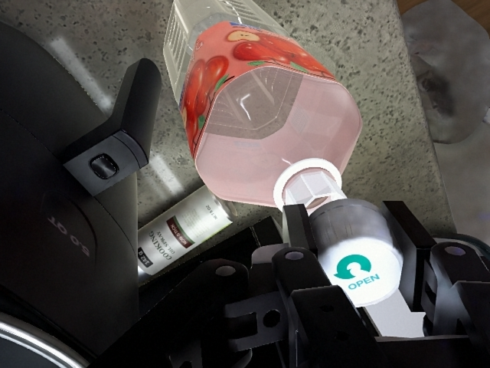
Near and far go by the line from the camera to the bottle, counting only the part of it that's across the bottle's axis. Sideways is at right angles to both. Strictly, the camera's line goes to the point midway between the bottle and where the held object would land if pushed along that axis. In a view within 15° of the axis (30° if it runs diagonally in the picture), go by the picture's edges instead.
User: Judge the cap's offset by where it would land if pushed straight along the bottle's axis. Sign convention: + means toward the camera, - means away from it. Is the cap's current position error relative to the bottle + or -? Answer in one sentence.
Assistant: The error is +.
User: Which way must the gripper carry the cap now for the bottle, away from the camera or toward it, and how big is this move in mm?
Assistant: Away from the camera, 15 mm.
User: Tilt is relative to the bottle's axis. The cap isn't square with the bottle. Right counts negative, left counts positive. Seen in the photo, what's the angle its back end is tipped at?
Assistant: 11°
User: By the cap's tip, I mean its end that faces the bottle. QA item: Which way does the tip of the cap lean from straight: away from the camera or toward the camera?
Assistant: The tip leans 9° away from the camera.
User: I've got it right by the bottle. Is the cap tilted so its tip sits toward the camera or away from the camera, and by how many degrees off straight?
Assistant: Tip away from the camera, 9°
